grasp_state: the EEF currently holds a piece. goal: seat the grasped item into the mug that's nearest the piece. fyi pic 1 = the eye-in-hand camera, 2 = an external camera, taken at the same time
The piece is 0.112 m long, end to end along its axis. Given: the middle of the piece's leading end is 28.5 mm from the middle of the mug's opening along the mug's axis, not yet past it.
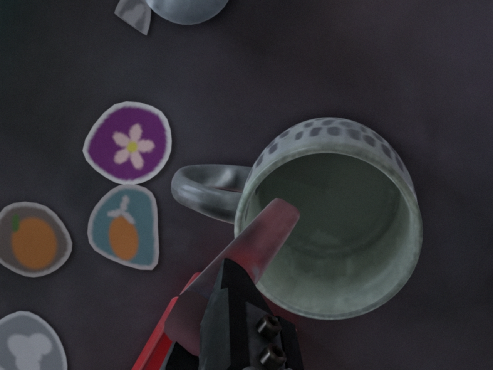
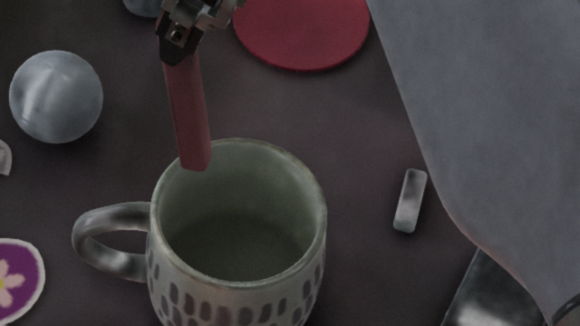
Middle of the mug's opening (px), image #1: (326,236)
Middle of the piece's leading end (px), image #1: (280,218)
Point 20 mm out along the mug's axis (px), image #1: (325,251)
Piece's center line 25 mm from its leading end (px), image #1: (268,233)
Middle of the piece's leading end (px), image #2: (196,157)
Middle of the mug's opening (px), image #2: (239,210)
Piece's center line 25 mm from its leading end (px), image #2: (191,129)
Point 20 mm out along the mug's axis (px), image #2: (241,191)
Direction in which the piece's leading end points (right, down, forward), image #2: [0.05, 0.58, 0.81]
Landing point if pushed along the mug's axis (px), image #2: (195,186)
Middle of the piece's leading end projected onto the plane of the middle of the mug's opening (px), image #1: (285,199)
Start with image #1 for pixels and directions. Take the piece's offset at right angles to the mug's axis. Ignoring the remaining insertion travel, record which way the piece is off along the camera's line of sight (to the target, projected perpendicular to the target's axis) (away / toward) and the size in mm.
Toward, 16 mm
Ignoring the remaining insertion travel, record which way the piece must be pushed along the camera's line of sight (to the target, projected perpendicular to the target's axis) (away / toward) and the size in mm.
Away, 16 mm
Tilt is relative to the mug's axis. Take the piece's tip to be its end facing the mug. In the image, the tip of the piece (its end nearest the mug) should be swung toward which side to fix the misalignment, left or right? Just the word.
left
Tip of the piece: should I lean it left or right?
Left.
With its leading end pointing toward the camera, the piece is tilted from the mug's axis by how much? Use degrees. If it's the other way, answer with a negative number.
-3
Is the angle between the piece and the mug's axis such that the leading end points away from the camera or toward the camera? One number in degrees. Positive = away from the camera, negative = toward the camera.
+3
